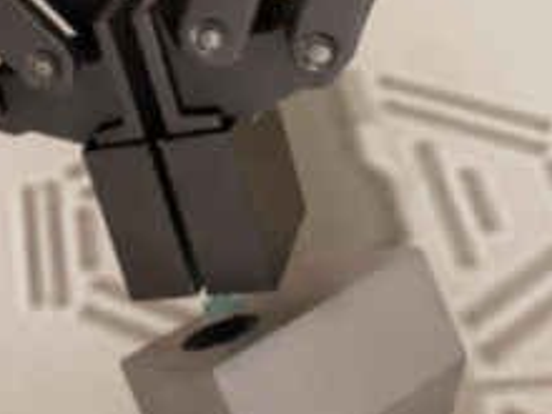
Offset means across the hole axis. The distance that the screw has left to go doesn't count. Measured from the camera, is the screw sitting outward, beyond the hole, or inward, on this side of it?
Outward
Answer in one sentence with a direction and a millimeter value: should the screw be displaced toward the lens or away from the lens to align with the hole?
It should be displaced 3 mm toward the lens.
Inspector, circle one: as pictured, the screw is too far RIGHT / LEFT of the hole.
Right
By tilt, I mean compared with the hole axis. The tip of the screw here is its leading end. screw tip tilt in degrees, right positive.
-8.1
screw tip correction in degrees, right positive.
8.1
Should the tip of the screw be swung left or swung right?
It should be swung right.
